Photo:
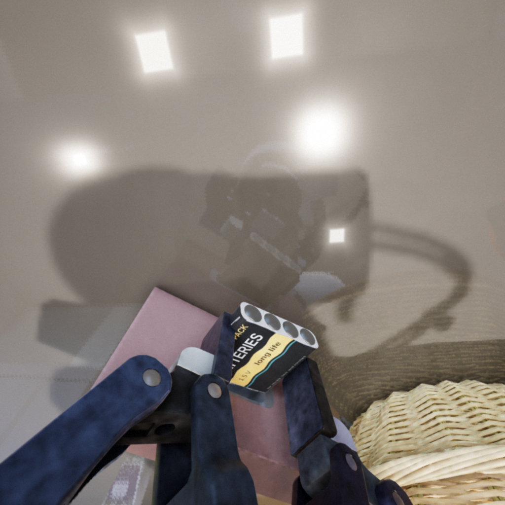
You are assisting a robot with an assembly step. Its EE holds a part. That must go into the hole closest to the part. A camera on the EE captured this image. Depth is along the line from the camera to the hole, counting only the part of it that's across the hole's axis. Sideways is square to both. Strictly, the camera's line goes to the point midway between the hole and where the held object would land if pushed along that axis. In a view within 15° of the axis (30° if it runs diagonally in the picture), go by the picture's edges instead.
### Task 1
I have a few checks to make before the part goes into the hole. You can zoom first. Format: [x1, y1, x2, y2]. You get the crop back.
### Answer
[150, 250, 310, 410]
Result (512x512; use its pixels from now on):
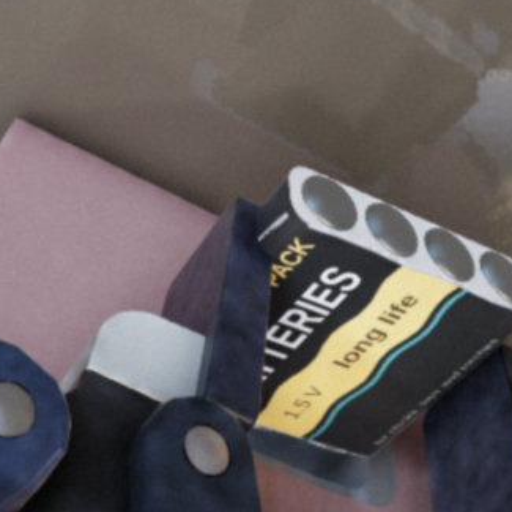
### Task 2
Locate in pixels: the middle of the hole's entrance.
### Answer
(253, 413)
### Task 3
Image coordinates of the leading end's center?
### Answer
(264, 401)
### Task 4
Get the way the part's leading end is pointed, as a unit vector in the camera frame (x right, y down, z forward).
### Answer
[-0.56, 0.73, 0.39]
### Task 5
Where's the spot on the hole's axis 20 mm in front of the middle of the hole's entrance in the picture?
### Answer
(318, 346)
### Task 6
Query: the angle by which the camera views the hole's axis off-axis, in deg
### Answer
42 deg
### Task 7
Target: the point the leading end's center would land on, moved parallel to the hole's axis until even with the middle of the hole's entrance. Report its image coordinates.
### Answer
(258, 407)
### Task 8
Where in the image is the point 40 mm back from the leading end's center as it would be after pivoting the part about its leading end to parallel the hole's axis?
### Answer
(404, 255)
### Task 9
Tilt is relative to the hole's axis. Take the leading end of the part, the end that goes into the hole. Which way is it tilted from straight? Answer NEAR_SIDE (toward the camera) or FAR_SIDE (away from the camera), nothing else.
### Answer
NEAR_SIDE
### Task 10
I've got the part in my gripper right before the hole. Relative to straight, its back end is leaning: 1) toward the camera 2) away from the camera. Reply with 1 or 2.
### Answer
2
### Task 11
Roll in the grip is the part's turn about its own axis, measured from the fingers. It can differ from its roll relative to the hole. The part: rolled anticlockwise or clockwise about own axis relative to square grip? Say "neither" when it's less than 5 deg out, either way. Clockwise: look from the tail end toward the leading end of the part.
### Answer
Anticlockwise
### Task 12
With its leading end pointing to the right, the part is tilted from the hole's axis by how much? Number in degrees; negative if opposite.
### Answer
-1
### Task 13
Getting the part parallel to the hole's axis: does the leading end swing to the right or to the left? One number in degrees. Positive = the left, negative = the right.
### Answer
-1
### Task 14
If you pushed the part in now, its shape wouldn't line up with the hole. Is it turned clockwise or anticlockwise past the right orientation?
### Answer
It's turned anticlockwise past it.
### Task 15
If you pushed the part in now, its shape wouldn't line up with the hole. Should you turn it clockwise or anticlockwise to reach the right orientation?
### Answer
Turn it clockwise.
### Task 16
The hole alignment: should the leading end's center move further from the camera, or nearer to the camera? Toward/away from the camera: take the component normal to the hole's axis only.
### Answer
Nearer
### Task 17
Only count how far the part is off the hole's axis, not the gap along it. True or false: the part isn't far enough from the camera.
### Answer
False
